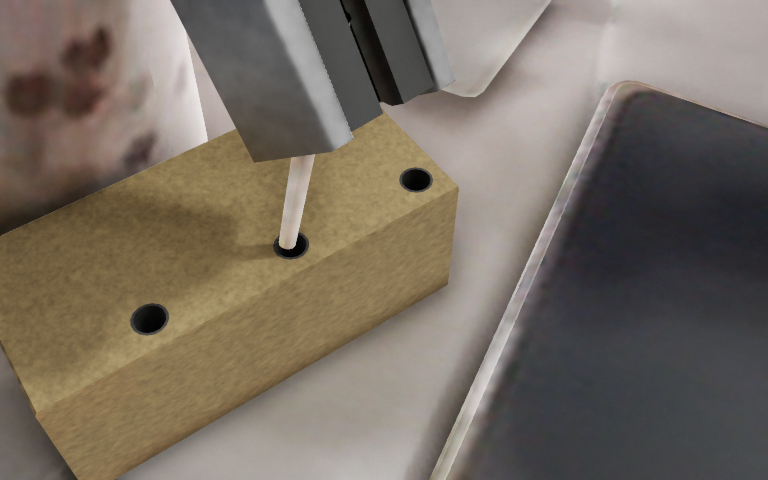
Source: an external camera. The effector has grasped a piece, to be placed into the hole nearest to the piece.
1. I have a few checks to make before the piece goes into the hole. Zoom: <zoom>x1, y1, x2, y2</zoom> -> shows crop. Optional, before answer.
<zoom>210, 140, 380, 310</zoom>
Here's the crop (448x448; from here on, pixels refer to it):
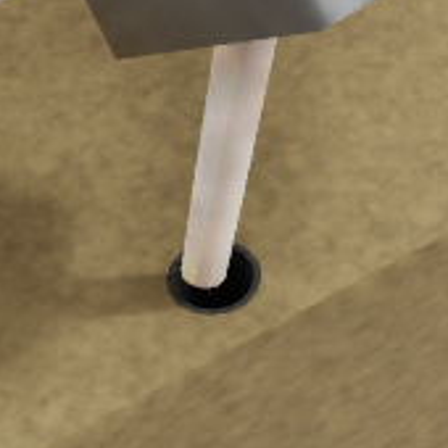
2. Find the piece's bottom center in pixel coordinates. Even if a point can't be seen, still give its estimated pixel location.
(203, 273)
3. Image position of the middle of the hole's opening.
(214, 277)
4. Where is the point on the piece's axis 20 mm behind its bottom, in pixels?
(240, 51)
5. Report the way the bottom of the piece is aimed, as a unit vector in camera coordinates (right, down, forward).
[-0.19, 0.75, 0.64]
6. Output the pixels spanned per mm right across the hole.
13.7
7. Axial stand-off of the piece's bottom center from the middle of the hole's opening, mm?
1.3 mm
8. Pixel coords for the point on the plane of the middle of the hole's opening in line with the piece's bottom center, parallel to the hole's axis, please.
(205, 283)
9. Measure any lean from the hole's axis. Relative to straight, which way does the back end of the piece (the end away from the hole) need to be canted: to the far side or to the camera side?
Camera side
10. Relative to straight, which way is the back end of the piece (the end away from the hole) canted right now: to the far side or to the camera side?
Far side
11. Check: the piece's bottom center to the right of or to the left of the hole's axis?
left
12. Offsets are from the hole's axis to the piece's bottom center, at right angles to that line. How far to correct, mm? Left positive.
-0.7 mm
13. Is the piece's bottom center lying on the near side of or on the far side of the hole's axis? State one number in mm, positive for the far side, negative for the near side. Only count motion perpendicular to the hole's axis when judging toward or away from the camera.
-0.5
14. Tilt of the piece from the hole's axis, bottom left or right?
left
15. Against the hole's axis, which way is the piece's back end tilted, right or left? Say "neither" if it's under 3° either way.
right
